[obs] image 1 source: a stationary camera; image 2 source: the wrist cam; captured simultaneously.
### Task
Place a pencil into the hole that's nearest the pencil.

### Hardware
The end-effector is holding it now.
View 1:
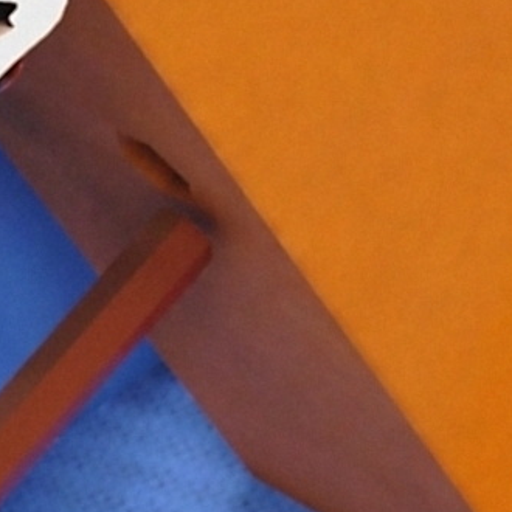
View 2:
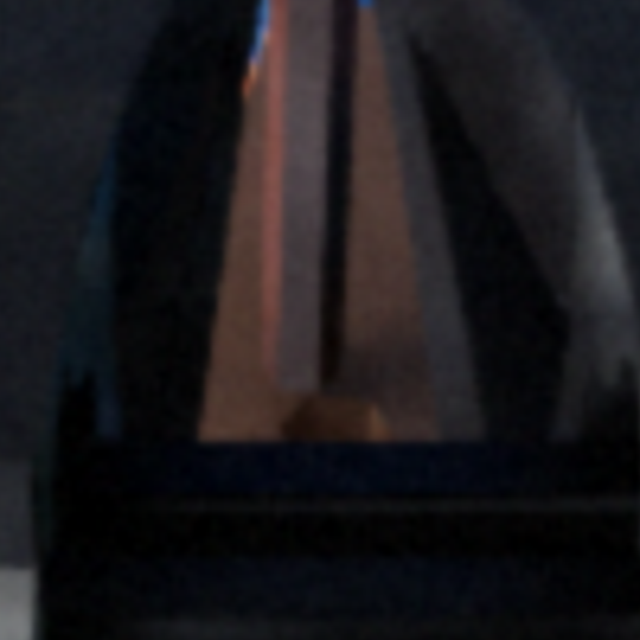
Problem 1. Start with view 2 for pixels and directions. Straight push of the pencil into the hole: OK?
Not yet. Move the pencil 3.3 mm right and 5.3 mm to the near side. Then push it straight in.
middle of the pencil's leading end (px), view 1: [189, 230]
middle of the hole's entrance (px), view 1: [155, 168]
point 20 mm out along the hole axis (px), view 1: [19, 324]
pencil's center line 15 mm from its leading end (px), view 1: [87, 346]
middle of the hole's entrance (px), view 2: [335, 433]
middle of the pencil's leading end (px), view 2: [301, 371]
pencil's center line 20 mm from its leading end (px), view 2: [308, 190]
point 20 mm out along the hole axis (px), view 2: [348, 252]
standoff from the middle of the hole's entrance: 2.3 mm
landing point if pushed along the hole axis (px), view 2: [300, 390]
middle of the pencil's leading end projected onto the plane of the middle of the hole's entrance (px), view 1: [204, 212]
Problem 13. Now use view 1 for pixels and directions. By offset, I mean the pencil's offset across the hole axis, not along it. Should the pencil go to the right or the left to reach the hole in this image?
The left
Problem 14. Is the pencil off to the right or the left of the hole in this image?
The right
